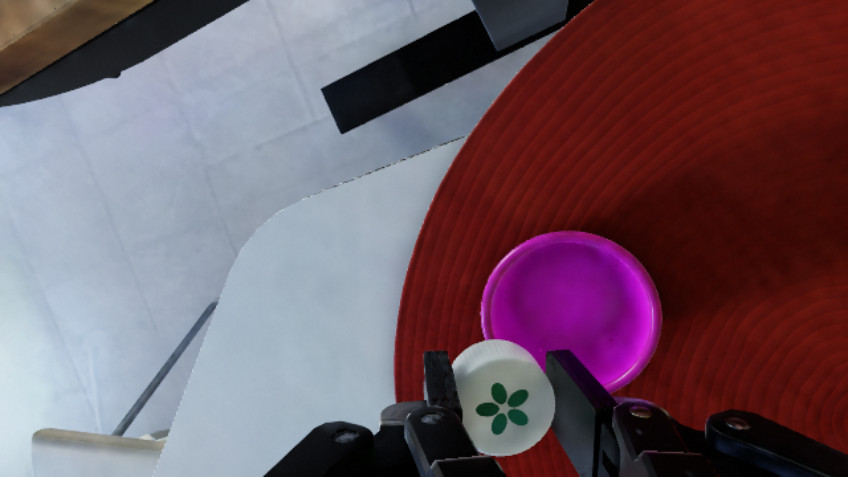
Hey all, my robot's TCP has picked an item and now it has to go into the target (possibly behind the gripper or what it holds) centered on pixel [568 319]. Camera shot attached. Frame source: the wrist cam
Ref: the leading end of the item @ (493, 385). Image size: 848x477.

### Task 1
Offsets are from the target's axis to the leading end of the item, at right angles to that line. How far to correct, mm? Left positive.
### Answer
-22.4 mm
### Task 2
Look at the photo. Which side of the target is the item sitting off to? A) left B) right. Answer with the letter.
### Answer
A
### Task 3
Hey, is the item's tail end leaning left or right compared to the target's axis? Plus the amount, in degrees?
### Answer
16 degrees right
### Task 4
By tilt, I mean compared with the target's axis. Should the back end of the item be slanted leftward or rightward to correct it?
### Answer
It should be slanted leftward.
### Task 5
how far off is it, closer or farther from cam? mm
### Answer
farther, 14.4 mm
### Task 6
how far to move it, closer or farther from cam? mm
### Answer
closer, 14.4 mm
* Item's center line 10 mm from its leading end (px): (500, 399)
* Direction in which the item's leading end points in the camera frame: [-0.07, -0.15, 0.99]
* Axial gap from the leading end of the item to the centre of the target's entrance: 26.0 mm
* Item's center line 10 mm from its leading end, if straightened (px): (490, 399)
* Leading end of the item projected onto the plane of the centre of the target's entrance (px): (499, 353)
